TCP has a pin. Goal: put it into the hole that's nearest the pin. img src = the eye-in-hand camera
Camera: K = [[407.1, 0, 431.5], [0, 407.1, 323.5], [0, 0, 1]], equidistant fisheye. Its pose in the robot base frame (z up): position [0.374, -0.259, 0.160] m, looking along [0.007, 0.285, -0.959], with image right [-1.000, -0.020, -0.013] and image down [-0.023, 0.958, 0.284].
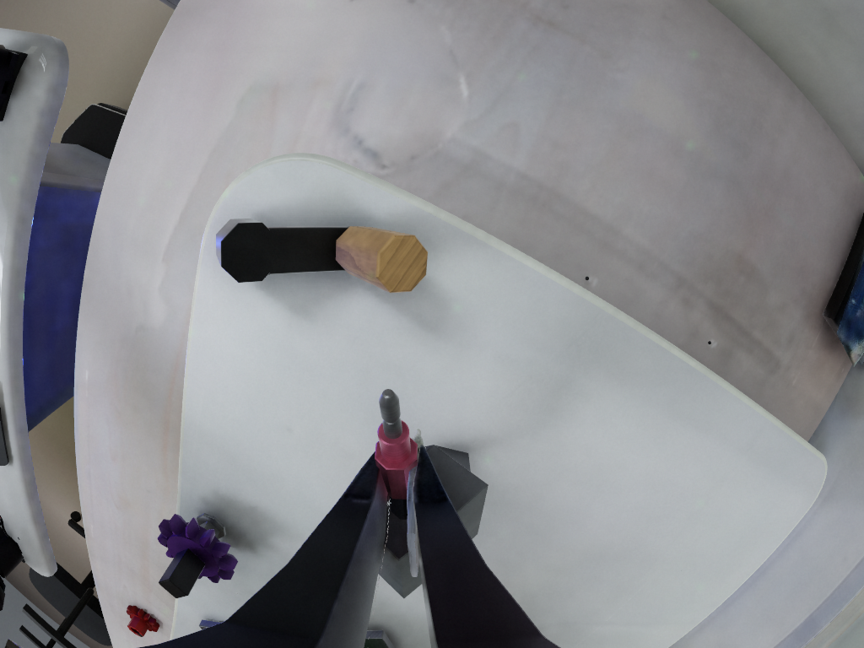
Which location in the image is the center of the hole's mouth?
(409, 501)
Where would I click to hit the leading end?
(400, 483)
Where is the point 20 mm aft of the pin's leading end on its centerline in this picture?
(395, 449)
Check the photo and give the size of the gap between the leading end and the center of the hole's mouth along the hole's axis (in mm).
6.0 mm
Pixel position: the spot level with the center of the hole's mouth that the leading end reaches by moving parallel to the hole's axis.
(401, 494)
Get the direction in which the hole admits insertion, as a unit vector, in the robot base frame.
[0.00, 0.96, -0.28]
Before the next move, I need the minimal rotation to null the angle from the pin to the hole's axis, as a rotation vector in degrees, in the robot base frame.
[11, 0, 0]
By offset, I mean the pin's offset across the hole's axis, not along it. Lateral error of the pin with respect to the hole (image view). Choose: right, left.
Left
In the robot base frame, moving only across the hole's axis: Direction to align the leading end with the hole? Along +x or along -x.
-x
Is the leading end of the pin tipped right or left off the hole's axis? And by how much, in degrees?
right, 1.7°
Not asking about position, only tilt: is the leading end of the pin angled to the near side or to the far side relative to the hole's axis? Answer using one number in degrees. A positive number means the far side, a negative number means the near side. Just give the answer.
+11.2
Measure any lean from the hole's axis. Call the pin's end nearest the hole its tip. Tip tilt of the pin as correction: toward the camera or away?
As correction, the tip should be tilted 11.2° toward the camera.
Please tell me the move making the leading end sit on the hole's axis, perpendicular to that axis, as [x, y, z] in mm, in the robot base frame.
[-2.4, 0.6, 2.1]
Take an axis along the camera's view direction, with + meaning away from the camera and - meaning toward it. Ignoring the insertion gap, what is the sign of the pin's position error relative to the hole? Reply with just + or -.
+
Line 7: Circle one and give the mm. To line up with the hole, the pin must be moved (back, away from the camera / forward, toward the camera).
Forward, toward the camera, 2.5 mm
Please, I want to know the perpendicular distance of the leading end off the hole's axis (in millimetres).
3.3 mm
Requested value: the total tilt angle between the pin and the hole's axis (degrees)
11.3°
